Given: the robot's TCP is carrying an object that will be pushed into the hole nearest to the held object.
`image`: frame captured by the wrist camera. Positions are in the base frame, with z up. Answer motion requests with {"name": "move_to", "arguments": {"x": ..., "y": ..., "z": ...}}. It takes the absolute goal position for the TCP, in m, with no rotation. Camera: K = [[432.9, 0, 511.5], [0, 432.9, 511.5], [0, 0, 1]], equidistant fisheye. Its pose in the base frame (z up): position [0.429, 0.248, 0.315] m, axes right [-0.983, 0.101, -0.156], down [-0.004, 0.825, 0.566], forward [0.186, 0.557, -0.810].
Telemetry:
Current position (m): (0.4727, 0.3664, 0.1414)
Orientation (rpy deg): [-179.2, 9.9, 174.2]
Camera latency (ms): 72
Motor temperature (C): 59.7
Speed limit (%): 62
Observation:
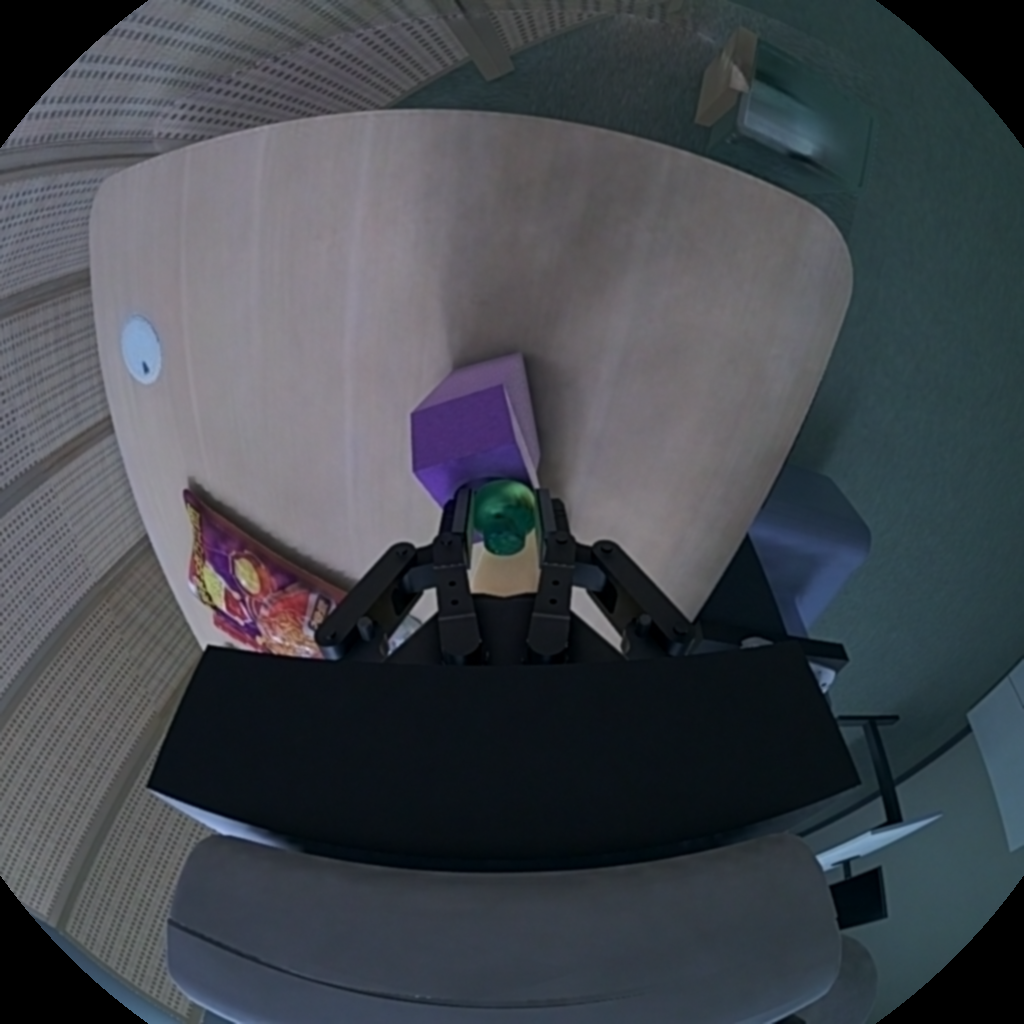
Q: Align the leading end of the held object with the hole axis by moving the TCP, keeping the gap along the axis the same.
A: {"name": "move_to", "arguments": {"x": 0.4814, "y": 0.3661, "z": 0.1442}}
